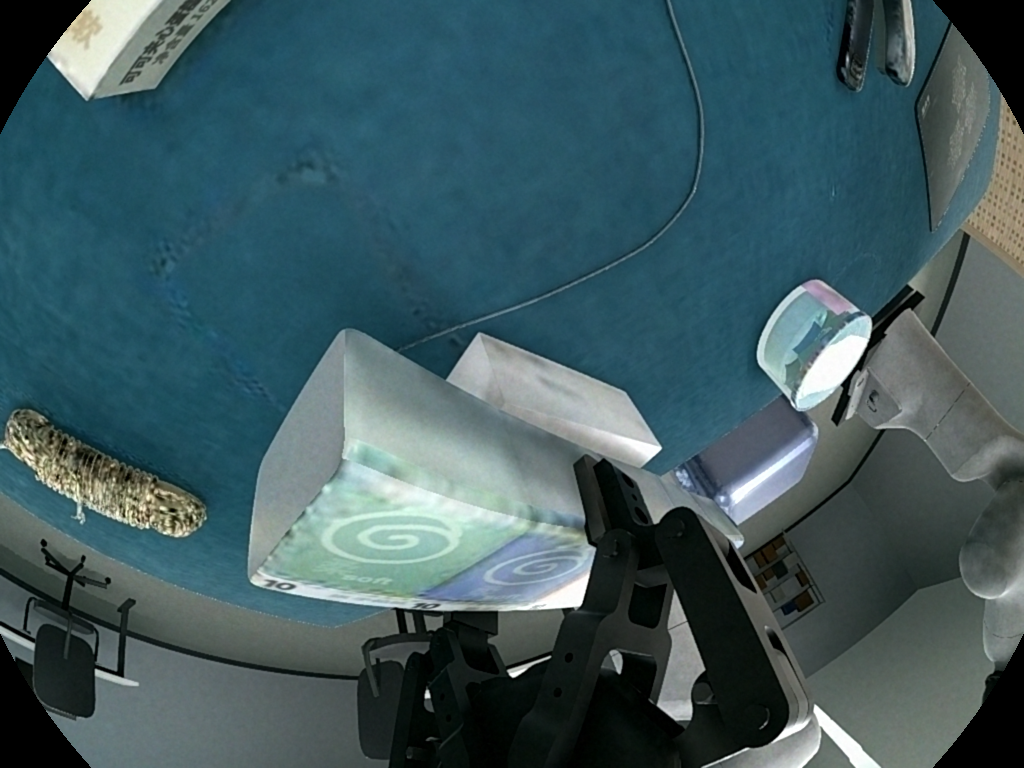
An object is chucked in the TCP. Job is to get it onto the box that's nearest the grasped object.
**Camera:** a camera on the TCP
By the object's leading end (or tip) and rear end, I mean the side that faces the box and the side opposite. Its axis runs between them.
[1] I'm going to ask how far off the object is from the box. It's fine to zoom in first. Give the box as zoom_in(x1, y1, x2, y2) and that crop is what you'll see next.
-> zoom_in(210, 158, 820, 768)
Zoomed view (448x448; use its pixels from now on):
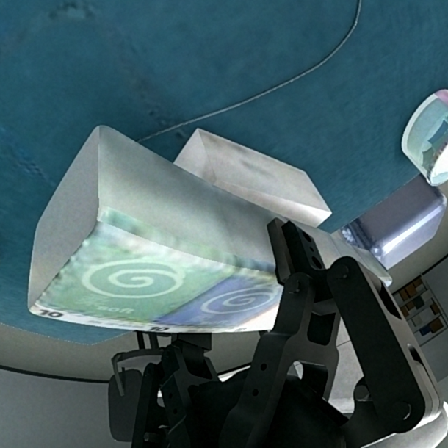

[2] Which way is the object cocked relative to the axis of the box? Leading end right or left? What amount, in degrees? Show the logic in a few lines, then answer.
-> Leading end at (266, 249)
30 mm back along its center line: (282, 288)
If it were straight, that would be at (282, 288)
The difference has a component of 0.4 px left
At about 1.59 px/mm, that's 0.4 / 1.59 = 0.3 mm
Its rear end leans asin(0.3 / 30) = 1° that way, so its leading end points right
So: right, 1 degree

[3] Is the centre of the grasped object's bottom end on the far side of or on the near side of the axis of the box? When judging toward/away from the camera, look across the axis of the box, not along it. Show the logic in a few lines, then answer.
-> Leading end at (266, 249), box at (261, 225)
Gap along the axis ≈ 26.6 mm
Pushed straight on, it lands at (253, 219)
Its miss has a component of 8.9 px to the near side
Scale that way ≈ 0.69 px/mm
Offset = 8.9 / 0.69 = 12.9 mm
So: near side

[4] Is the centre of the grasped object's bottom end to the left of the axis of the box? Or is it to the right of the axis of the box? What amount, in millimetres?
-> left, 4.1 mm

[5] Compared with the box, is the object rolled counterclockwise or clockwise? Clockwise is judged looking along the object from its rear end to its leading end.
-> clockwise

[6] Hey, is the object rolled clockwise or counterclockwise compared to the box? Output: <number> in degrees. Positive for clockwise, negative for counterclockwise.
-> 9
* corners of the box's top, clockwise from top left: (216, 179), (332, 213), (287, 252), (169, 238)
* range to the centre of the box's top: 22.3 cm
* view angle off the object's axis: 64 degrees
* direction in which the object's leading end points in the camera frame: [-0.26, -0.66, 0.70]
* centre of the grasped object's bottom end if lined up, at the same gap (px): (274, 254)
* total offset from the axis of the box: 13.6 mm
